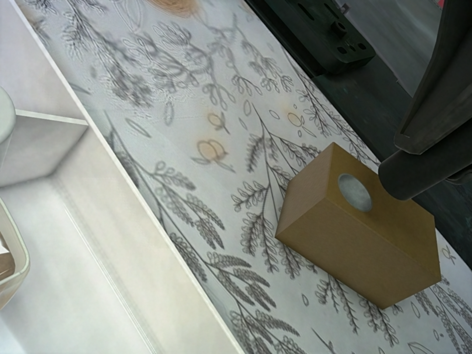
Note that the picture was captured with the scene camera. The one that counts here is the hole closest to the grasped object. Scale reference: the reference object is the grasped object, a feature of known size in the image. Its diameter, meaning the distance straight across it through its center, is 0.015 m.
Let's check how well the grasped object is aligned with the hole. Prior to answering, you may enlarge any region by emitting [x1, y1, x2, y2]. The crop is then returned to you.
[262, 100, 472, 310]
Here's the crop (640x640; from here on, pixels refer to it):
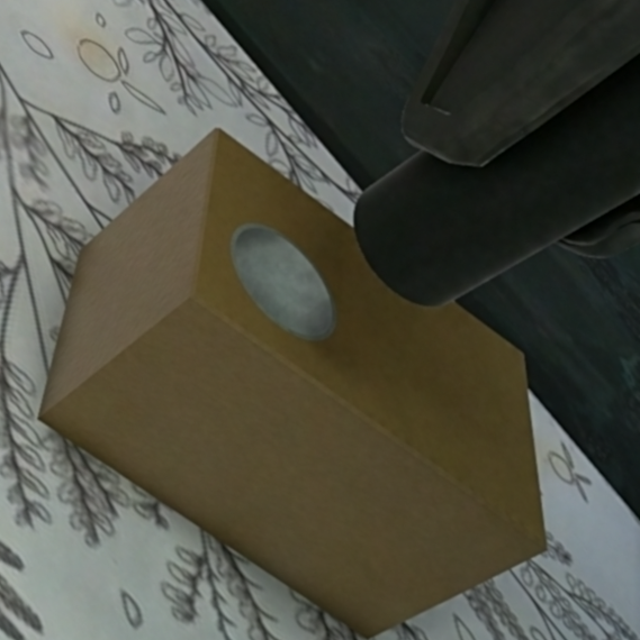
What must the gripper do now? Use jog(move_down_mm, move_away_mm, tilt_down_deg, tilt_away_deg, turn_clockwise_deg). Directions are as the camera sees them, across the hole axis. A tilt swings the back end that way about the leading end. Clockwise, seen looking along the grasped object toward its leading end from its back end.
jog(-5.1, 7.3, -3, 12, 0)
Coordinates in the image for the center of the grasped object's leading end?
(407, 245)
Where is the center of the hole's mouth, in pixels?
(284, 280)
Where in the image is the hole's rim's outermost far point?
(309, 262)
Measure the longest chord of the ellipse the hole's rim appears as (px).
130
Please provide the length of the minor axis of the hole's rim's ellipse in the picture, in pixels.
64
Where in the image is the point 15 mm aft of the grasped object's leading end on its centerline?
(511, 178)
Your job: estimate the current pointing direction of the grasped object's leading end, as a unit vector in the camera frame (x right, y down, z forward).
[-0.43, 0.46, 0.78]
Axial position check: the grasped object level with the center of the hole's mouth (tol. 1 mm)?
No
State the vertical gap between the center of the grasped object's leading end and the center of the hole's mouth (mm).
18.7
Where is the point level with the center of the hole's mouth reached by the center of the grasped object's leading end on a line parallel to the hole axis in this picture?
(286, 333)
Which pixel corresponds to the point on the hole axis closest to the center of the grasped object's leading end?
(399, 192)
